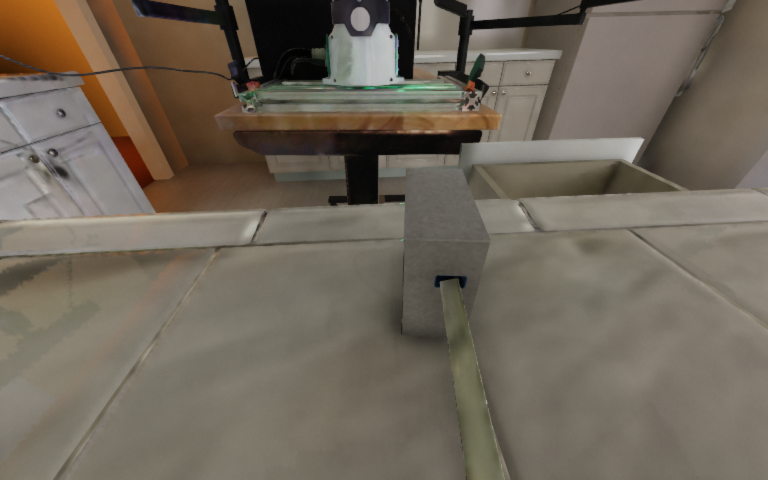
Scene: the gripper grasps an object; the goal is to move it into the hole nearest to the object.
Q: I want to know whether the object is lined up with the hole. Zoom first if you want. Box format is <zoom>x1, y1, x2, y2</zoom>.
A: <zoom>380, 240, 560, 420</zoom>
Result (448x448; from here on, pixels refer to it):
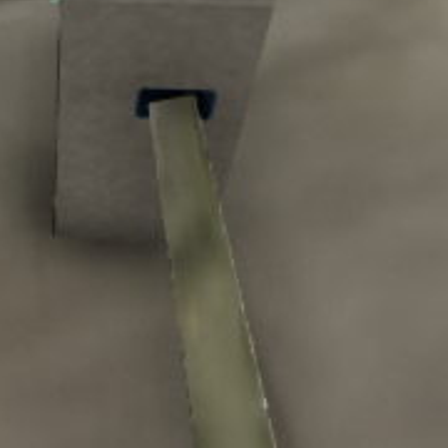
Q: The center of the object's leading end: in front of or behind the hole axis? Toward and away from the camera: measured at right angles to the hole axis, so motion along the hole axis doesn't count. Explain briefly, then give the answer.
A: Leading end at [171, 103], hole at [175, 104]
Gap along the axis ≈ 3.3 mm
Pushed straight in, it lands at [168, 82]
Its miss has a component of 22.5 px toward the viewer
Scale that way ≈ 6.08 px/mm
Offset = 22.5 / 6.08 = 3.7 mm
=> in front
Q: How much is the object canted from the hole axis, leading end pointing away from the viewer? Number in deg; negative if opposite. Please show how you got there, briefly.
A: If it were straight, the object would be seen about 46° from end-on
It's seen about 40° from end-on
Its back end leans 46 - 40 = 6° toward the viewer, so its leading end points away from the viewer
=> 6
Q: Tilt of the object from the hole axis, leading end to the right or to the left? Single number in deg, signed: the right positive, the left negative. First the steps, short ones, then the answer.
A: Leading end at [171, 103]
20 mm back along its center line: [199, 251]
If it were straight, that would be at [198, 265]
The difference has a component of 3.0 px to the right
At about 11.7 px/mm, that's 3.0 / 11.7 = 0.3 mm
Its back end leans asin(0.3 / 20) = 1° that way, so its leading end points to the left
=> -1
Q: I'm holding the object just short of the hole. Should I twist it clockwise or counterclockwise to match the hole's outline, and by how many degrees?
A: Clockwise, 18 degrees.
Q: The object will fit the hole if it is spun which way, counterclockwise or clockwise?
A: clockwise
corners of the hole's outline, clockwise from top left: [140, 88], [216, 91], [209, 120], [136, 117]
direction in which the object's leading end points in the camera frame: [0.09, -0.51, 0.85]
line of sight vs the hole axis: 46 deg
